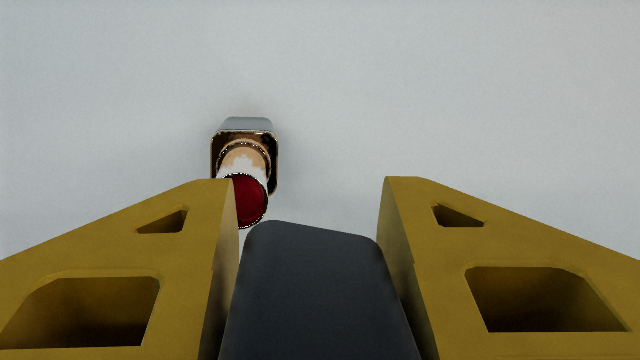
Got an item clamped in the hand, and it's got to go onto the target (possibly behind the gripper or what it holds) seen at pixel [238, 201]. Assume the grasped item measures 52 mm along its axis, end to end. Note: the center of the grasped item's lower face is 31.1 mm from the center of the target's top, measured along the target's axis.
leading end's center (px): (306, 292)
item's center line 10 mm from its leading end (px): (308, 342)
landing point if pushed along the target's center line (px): (290, 221)

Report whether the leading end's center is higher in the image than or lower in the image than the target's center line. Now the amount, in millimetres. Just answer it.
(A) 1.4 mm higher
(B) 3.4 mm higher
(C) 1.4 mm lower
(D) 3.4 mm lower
D

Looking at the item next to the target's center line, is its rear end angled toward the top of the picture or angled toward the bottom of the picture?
down

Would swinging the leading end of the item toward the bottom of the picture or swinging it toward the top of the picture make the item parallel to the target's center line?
down

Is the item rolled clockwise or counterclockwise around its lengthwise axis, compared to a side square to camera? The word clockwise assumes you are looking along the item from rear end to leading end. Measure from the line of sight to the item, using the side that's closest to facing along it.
clockwise

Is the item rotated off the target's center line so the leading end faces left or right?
right
